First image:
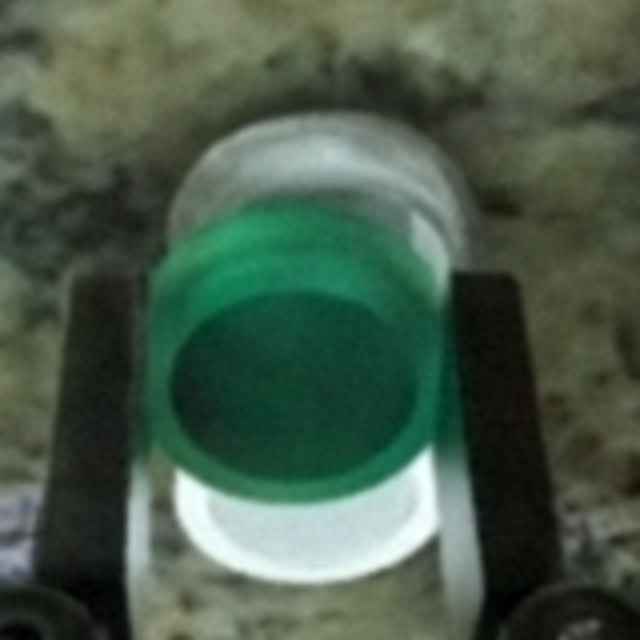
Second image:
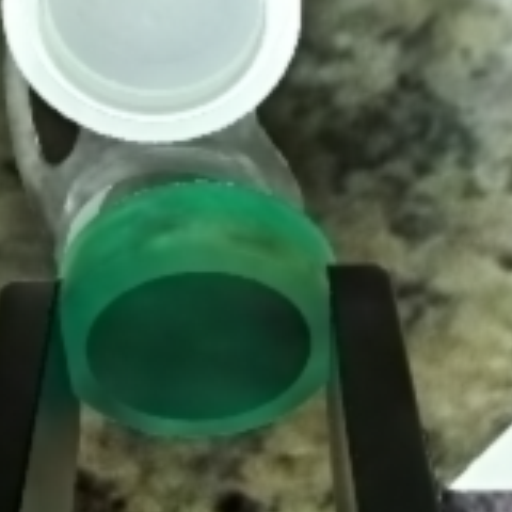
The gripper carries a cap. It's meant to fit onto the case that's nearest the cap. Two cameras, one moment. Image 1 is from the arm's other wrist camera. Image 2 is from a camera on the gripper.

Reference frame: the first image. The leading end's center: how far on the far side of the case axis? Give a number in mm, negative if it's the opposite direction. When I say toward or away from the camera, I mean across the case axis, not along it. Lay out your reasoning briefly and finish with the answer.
The first image: leading end at x=292, y=330, case at x=327, y=278
The second image: leading end at x=199, y=282, case at x=170, y=259
Let g be the gap along the axis, d the offset away from the first image's camera, and s the offset to the right in the first image
s ≈ -3.7 mm
In the first image it looks 4.9 mm out along the axis: 0.71 g + 0.71 d + 0.01 s = 4.9
In the second image it looks 2.3 mm out along the axis: 0.62 g - 0.77 d + 0.15 s = 2.3
Solving: g = 5.9 mm, d = 1.0 mm
=> 1.0

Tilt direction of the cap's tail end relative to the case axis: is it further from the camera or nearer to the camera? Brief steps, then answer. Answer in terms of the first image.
If it were straight, the cap would be seen about 47° from end-on
It's seen about 38° from end-on
Its tail end leans 47 - 38 = 9° nearer to the camera, so its leading end points further from the camera
=> Nearer
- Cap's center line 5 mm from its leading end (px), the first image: x=293, y=362
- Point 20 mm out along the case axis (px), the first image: x=336, y=431
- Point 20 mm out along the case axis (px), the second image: x=160, y=389
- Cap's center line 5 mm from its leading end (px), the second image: x=199, y=318
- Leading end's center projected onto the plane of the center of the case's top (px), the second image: x=200, y=249
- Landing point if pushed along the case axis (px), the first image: x=291, y=288

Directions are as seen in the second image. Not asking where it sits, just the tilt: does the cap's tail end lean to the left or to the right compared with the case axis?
Right

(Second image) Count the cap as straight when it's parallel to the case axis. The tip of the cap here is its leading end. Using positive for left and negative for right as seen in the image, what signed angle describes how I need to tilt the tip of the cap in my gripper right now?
-2°
